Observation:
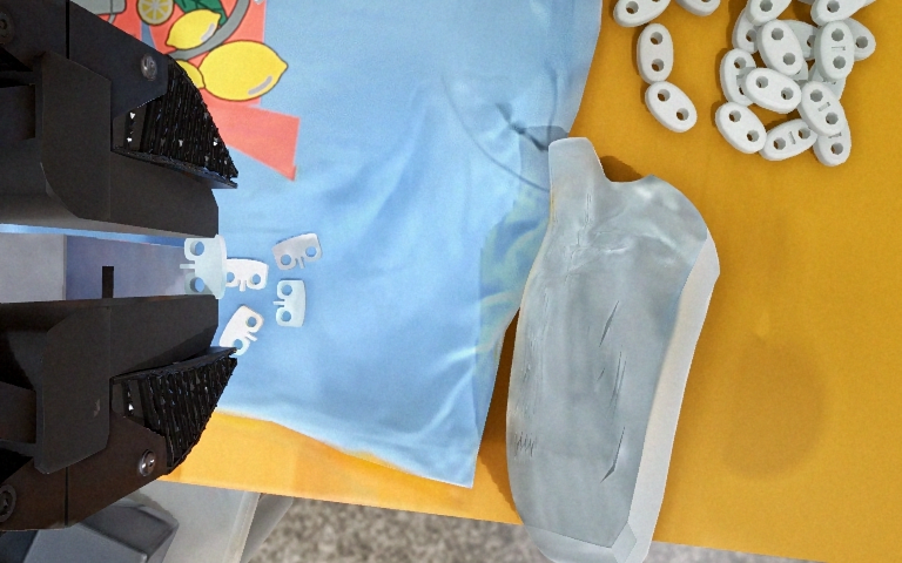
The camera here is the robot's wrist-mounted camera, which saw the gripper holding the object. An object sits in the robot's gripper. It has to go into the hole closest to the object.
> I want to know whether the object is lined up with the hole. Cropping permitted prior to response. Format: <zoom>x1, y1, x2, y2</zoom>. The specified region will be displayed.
<zoom>50, 90, 340, 380</zoom>
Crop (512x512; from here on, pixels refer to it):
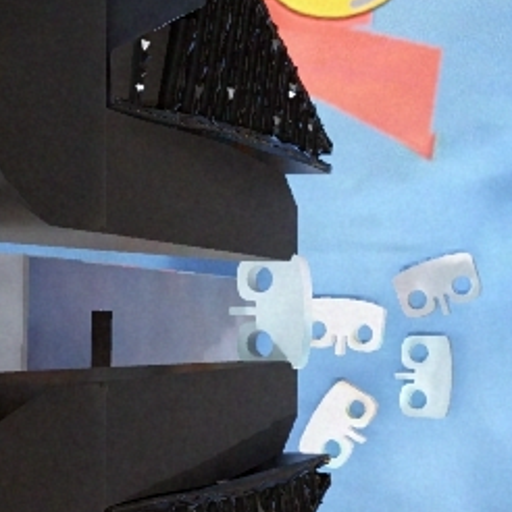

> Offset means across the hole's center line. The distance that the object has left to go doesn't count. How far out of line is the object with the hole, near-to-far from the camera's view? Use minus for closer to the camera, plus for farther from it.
-7.7 mm

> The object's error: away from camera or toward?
Toward the camera.

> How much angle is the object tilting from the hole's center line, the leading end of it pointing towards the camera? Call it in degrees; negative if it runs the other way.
-6

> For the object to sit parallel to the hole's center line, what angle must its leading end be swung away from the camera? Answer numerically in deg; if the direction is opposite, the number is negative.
-6
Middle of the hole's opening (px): [100, 375]
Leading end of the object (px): [234, 310]
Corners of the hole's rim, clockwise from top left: [91, 310], [112, 310], [109, 438], [89, 441]
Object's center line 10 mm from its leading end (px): [294, 311]
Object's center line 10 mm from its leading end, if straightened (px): [297, 312]
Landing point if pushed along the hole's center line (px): [78, 307]
